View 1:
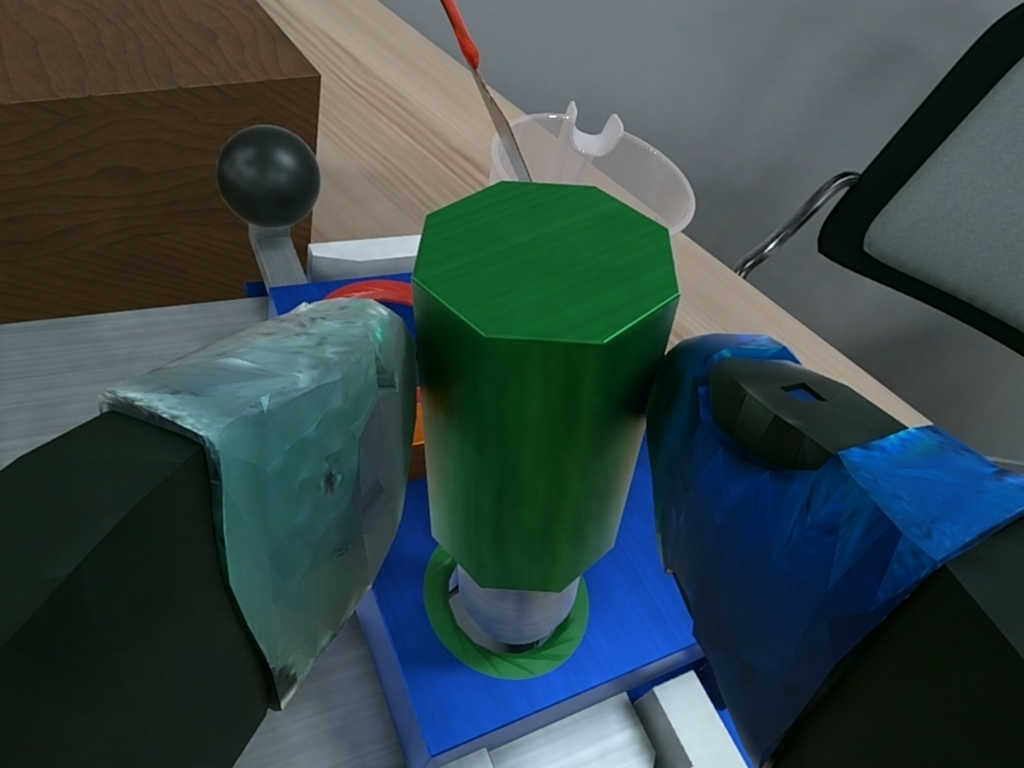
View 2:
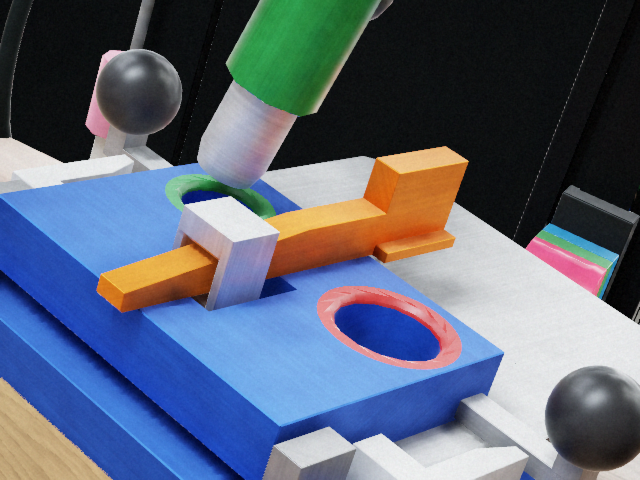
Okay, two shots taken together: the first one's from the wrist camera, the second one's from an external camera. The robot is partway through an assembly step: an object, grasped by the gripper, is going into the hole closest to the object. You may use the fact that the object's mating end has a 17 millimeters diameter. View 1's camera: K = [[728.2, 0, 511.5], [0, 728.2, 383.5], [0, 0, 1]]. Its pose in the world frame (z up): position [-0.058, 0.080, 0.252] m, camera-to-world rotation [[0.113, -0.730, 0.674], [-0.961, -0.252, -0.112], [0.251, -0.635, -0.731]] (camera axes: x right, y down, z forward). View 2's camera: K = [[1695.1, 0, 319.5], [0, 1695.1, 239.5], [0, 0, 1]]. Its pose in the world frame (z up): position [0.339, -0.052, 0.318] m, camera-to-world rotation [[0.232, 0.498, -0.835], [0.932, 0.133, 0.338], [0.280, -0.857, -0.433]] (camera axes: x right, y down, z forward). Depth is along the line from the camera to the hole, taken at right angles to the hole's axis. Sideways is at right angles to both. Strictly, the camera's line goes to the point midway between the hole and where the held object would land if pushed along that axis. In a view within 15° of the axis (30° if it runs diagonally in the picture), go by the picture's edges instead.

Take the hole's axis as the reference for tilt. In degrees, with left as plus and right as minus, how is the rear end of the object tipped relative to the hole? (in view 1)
+11.9°
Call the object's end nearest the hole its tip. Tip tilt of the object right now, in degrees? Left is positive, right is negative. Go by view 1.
-11.9°
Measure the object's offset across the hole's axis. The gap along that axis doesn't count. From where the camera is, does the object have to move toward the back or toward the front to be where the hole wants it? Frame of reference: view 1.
back
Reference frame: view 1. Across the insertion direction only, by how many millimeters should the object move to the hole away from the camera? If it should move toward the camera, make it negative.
+3.4 mm
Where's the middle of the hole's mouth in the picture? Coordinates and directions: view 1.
[508, 592]
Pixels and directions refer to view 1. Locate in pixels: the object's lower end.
[516, 598]
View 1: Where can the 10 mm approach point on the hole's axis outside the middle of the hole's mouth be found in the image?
[524, 563]
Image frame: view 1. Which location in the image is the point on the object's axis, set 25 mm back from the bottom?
[524, 504]
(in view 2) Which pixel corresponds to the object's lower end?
[223, 172]
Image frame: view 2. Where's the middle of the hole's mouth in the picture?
[220, 202]
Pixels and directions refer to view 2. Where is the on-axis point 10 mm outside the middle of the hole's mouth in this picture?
[231, 165]
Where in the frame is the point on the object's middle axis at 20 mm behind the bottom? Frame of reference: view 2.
[263, 101]
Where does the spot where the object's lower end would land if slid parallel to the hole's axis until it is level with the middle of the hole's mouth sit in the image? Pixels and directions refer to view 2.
[217, 194]
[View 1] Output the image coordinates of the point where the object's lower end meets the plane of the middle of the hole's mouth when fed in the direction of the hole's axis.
[506, 614]
